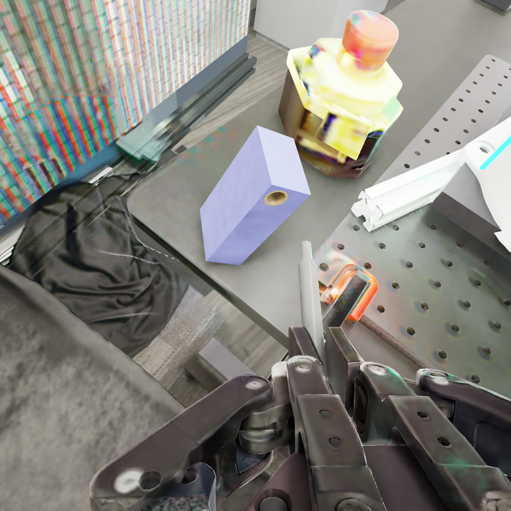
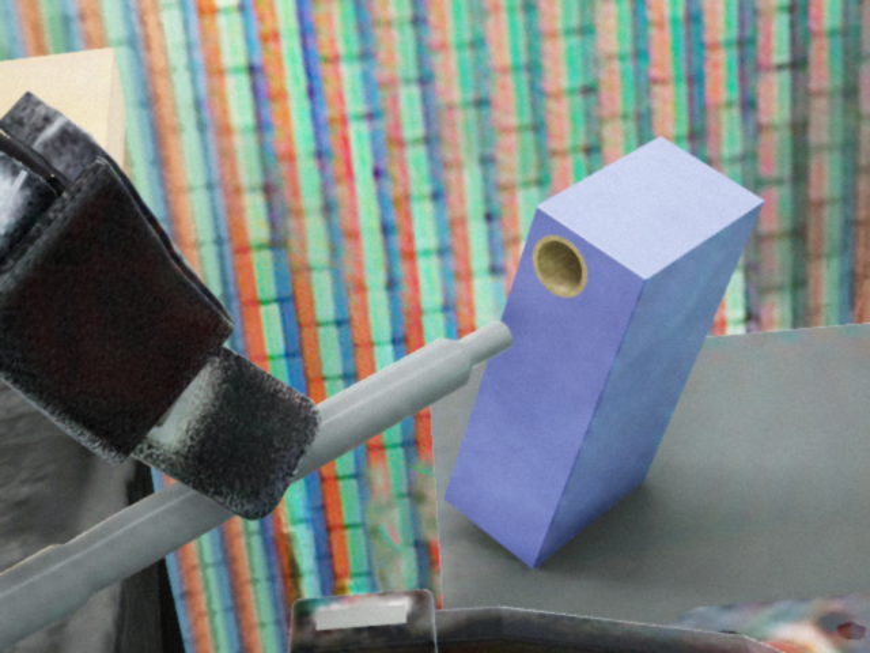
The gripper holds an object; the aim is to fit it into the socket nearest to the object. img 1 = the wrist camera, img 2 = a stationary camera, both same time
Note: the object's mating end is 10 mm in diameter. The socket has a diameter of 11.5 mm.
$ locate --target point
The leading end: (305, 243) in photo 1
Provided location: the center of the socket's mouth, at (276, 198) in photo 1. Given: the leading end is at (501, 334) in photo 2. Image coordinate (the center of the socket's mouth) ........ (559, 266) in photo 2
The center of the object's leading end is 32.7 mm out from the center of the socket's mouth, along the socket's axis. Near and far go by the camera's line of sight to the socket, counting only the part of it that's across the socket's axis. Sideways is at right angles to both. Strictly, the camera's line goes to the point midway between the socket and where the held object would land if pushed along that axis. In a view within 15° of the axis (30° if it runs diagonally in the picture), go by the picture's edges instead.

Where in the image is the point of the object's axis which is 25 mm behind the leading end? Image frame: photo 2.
(402, 389)
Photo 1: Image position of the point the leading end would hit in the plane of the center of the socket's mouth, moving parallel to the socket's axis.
(292, 196)
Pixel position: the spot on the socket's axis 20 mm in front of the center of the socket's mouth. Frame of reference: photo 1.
(283, 226)
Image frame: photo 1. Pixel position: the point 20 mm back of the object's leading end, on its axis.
(308, 276)
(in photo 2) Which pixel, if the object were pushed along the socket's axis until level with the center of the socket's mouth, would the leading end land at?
(598, 272)
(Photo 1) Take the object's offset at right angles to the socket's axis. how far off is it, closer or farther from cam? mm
farther, 3 mm
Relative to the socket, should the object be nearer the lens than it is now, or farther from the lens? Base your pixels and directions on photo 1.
Nearer
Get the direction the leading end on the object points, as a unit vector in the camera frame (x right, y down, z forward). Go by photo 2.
[0.74, -0.40, 0.54]
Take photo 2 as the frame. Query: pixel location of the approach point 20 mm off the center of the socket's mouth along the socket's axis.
(501, 302)
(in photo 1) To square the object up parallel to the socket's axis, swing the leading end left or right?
Left
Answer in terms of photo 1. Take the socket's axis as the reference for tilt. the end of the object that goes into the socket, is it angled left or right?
right
